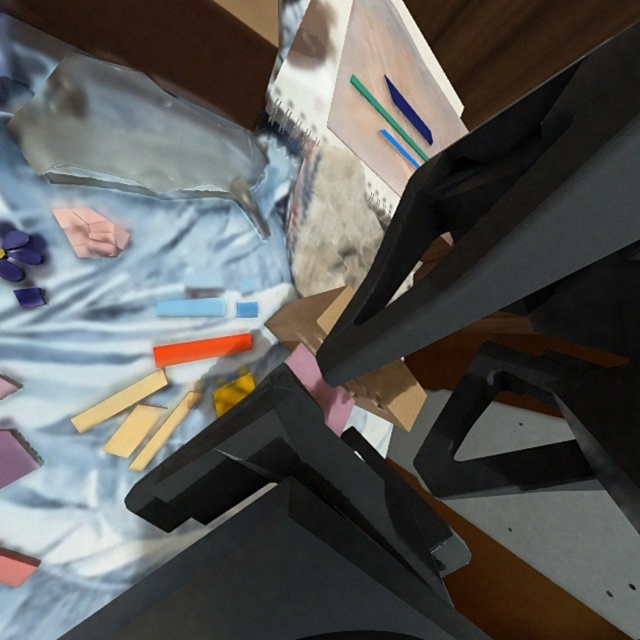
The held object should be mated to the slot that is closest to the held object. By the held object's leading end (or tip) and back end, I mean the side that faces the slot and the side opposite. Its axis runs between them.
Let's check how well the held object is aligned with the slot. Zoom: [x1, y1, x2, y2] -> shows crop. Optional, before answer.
[260, 300, 370, 410]
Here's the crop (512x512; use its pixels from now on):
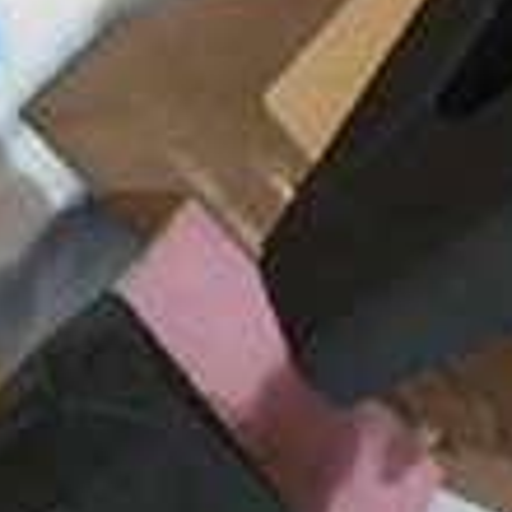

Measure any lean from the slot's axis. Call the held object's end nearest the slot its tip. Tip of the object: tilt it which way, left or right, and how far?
6° to the right

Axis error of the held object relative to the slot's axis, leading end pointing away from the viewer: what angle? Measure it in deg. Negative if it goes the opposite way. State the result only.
14

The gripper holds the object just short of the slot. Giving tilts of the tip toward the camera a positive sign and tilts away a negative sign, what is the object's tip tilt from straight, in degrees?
-14°

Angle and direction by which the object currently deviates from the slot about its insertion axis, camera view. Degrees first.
5° counterclockwise

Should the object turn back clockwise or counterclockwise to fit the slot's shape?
clockwise

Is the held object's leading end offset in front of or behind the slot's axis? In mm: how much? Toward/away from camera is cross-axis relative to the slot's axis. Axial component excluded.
Can't tell exactly from this view: probably between 9.0 mm in front and 5.0 mm behind. I'd look again from closer, or from another side.

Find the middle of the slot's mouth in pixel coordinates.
(329, 323)

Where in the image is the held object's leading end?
(318, 340)

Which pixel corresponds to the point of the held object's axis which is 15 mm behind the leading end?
(276, 413)

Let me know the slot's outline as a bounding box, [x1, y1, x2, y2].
[180, 168, 463, 461]

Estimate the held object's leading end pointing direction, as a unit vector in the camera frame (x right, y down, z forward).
[0.48, -0.62, 0.61]

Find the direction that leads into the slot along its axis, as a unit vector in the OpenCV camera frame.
[0.61, -0.68, 0.40]

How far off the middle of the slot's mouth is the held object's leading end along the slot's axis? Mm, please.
3.1 mm

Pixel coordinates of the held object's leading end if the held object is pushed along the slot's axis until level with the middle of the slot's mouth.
(329, 326)

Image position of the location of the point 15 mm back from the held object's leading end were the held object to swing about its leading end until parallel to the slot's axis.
(264, 412)

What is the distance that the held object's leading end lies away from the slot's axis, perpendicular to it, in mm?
1.6
